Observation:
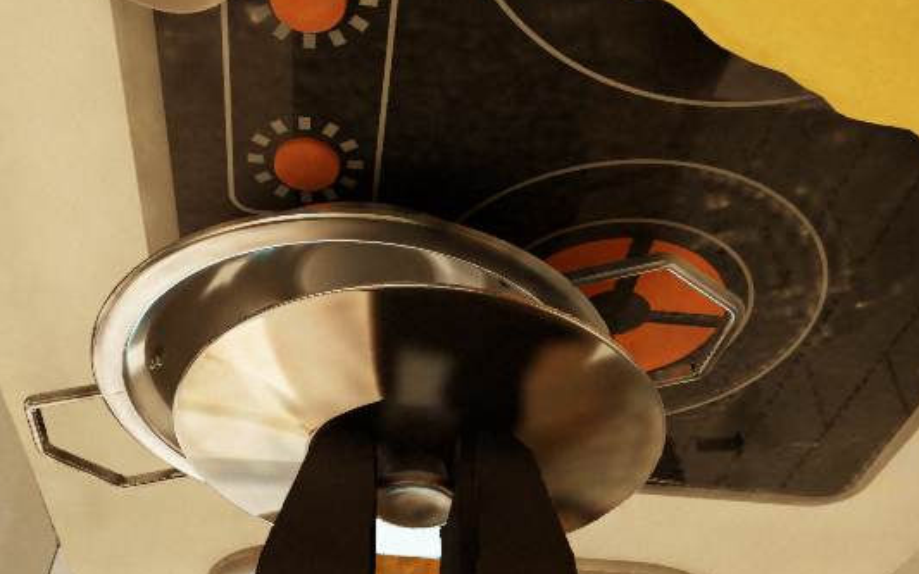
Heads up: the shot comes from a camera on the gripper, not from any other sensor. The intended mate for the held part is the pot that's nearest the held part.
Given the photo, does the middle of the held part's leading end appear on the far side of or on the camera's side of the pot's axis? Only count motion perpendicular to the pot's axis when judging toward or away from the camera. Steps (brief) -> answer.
Leading end at (417, 441), pot at (356, 395)
Gap along the axis ≈ 20.9 mm
Pushed straight in, it lands at (419, 343)
Its miss has a component of 54.3 px towards the camera
Scale that way ≈ 3.05 px/mm
Offset = 54.3 / 3.05 = 17.8 mm
Answer: camera's side

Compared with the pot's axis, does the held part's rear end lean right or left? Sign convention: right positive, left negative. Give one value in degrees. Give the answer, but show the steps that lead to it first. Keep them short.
Leading end at (417, 441)
10 mm back along its center line: (415, 493)
If it were straight, that would be at (416, 494)
The difference has a component of 1.2 px left
At about 6.08 px/mm, that's 1.2 / 6.08 = 0.2 mm
Its rear end leans asin(0.2 / 10) = 1° that way, so its leading end points right
Answer: -1

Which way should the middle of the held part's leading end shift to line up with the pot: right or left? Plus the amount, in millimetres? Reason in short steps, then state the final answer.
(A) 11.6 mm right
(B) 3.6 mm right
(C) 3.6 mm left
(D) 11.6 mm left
Leading end at (417, 441), pot at (356, 395)
Gap along the axis ≈ 20.9 mm
Pushed straight in, it lands at (419, 343)
Its miss has a component of 60.3 px right
Scale that way ≈ 5.21 px/mm
Offset = 60.3 / 5.21 = 11.6 mm
Answer: D
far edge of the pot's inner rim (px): (355, 503)
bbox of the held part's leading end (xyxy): [173, 279, 663, 553]
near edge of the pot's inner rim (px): (358, 243)
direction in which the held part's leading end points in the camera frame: [0.04, -0.74, 0.68]
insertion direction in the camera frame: [0.02, -0.75, 0.67]
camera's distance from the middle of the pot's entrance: 19.8 cm
